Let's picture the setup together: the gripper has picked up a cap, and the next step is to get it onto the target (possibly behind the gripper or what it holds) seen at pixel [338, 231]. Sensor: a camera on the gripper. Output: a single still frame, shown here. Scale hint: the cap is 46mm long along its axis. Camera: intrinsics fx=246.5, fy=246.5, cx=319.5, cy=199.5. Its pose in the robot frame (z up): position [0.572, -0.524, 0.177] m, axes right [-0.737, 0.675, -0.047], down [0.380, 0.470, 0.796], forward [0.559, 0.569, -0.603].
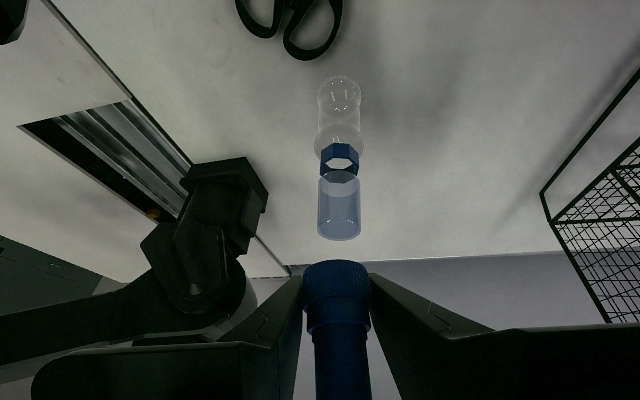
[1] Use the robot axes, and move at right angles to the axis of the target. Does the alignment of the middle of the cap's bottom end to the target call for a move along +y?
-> no
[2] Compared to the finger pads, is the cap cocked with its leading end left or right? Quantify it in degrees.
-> 1° right
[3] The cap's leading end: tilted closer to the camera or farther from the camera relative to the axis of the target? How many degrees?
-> 5° farther
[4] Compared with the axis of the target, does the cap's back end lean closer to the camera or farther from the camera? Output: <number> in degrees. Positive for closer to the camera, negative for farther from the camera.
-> +5
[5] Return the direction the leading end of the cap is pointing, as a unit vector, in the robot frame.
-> [0.12, 0.02, -0.99]
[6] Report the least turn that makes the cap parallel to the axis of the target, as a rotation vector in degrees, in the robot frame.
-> [-1, 7, 0]
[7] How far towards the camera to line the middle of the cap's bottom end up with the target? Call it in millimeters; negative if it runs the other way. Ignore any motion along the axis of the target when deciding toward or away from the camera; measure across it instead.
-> +3.2
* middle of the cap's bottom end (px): [334, 274]
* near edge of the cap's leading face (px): [334, 258]
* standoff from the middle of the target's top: 19.5 mm
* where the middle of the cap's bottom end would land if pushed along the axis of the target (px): [335, 234]
